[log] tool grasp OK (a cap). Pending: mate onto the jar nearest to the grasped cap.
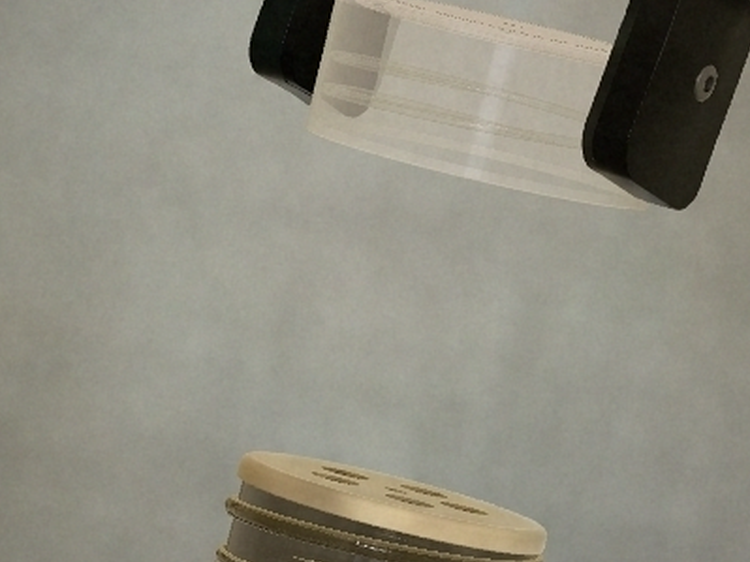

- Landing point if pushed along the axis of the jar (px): (394, 488)
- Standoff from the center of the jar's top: 41.3 mm
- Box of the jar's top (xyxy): [242, 448, 549, 531]
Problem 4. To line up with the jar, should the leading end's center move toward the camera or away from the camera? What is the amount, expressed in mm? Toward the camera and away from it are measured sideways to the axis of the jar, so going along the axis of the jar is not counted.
Can't tell exactly from this view: probably between 4.0 mm toward and 6.0 mm away. A closer look or another angle would help.
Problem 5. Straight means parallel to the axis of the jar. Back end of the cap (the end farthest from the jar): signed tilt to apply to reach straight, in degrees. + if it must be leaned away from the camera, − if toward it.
2.2°
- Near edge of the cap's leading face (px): (473, 181)
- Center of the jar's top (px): (396, 489)
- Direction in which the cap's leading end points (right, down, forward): [-0.23, 0.97, 0.11]
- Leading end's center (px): (477, 168)
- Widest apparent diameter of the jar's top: 316 px
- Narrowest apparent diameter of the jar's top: 33 px
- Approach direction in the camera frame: [-0.25, 0.97, 0.08]
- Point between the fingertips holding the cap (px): (463, 151)
